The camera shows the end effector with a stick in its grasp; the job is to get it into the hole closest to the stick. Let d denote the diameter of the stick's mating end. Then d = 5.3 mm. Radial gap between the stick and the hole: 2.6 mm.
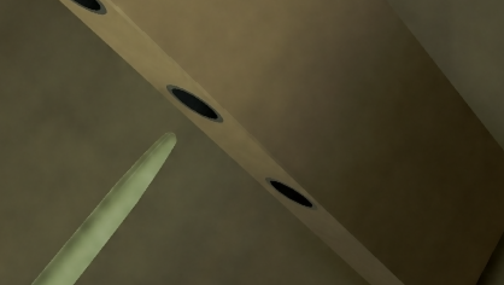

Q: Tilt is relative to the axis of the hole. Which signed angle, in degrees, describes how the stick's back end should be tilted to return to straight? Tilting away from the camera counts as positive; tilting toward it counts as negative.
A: +16.7°

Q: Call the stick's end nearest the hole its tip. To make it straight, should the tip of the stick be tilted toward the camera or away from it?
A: The tip should be tilted 16.7° toward the camera.

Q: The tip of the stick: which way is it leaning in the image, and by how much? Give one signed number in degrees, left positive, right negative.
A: -5.9°

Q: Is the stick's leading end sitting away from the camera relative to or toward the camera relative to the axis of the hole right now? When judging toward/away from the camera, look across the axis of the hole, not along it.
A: toward

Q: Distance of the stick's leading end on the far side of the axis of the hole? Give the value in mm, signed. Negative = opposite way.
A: -2.6
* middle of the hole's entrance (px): (194,103)
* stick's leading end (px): (172,135)
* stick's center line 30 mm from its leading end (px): (77,252)
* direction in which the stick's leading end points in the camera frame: [0.55, -0.66, 0.51]
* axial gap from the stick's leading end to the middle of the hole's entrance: 8.0 mm
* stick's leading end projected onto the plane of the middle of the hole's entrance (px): (194,100)
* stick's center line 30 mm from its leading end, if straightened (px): (87,270)
